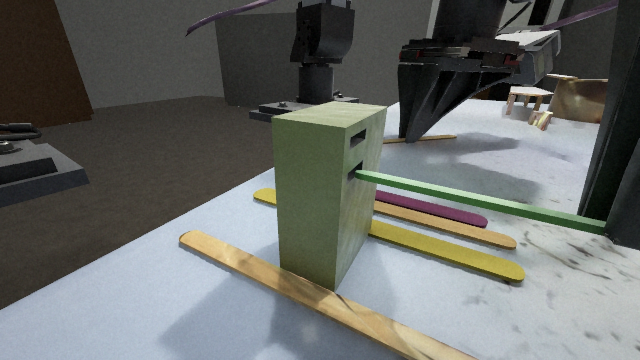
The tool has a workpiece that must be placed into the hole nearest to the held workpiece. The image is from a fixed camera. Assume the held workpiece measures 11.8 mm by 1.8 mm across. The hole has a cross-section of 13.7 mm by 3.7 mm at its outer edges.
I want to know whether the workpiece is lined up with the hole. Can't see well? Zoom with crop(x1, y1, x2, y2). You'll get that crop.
crop(340, 70, 550, 280)
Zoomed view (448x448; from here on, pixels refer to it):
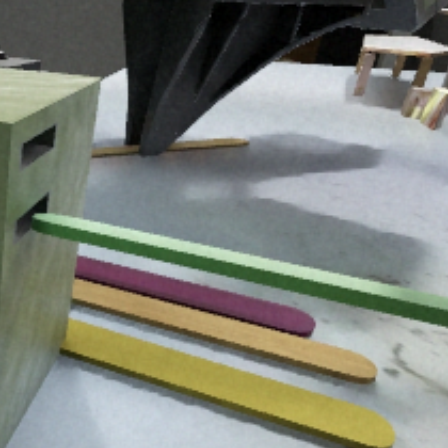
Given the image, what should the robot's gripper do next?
Turn the workpiece 16.3° anticlockwise, as seen from its back end. Then push it straight in.
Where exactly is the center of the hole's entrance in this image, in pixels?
x=32, y=216
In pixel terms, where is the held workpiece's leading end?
x=35, y=219
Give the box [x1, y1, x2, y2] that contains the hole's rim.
[14, 191, 48, 244]
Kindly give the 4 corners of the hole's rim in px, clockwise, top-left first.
x=16, y=220, x=48, y=191, x=46, y=212, x=14, y=244
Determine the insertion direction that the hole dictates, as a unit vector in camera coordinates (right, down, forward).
[-0.88, -0.22, 0.42]
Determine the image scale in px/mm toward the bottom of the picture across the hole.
6.6
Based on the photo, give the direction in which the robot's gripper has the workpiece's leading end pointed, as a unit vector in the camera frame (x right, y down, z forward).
[-0.87, -0.22, 0.44]
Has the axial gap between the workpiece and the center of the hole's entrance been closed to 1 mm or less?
Yes
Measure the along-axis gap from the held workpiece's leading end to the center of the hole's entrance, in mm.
0.3
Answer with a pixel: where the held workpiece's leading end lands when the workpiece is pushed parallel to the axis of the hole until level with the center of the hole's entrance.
x=33, y=219
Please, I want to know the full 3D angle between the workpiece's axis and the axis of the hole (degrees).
1.6
